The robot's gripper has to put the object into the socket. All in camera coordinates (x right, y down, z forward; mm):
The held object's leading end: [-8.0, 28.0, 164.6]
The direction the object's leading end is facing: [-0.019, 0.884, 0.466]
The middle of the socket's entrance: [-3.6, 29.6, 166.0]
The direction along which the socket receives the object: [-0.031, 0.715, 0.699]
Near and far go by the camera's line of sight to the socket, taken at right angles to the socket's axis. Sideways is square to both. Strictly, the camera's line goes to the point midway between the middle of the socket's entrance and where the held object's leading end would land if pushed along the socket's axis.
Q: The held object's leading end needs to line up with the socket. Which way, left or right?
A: Right
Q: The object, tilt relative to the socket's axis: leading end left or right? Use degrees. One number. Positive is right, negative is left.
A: 0
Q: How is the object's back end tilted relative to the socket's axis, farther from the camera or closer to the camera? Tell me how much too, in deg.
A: Farther, 17°
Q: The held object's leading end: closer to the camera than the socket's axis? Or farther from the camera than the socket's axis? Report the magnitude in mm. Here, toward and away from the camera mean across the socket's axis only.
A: Farther, 0.2 mm
